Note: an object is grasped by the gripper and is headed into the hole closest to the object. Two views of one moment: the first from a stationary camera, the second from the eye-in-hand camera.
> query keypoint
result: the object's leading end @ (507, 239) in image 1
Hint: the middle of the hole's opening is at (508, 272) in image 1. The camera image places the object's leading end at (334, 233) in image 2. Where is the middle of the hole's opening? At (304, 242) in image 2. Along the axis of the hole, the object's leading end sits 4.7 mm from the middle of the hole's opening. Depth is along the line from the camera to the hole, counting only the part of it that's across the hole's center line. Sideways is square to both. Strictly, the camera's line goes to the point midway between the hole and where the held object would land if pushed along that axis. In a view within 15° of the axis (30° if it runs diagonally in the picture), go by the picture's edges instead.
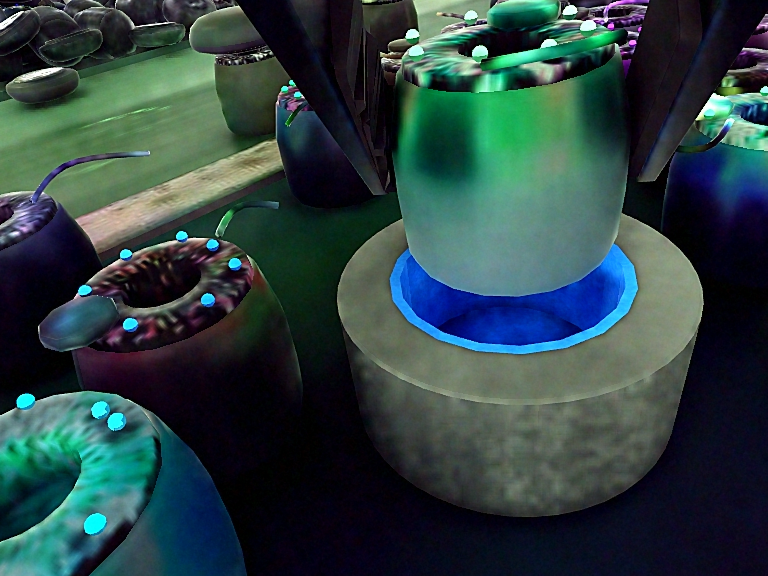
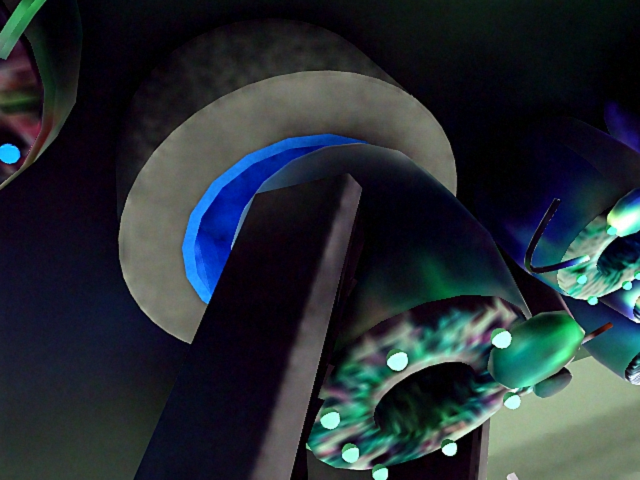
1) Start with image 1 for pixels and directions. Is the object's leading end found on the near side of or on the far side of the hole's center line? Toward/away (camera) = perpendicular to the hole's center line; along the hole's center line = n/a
Far side
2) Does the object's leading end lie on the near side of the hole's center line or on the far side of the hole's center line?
Far side
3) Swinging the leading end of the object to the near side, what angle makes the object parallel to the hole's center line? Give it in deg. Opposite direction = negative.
0.3
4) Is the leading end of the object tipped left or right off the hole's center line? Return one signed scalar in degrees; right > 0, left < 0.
1.3
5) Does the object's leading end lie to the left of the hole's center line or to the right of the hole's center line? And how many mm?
0.1 mm left
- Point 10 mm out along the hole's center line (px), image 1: (508, 237)
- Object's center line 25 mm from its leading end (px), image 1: (505, 144)
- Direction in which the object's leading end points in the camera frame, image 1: [0.14, 0.80, 0.58]
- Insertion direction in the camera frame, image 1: [0.12, 0.81, 0.58]
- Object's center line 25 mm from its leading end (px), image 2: (375, 308)
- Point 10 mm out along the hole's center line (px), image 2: (317, 268)
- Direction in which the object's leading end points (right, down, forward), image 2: [-0.30, -0.60, 0.74]
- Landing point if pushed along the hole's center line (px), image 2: (328, 222)
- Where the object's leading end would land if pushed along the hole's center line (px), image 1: (507, 255)
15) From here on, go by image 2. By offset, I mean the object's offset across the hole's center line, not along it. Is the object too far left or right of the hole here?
right
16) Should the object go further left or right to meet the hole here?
left
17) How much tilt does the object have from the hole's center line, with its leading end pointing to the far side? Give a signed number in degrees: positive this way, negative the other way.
1.1
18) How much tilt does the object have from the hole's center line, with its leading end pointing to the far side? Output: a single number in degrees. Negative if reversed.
1.1
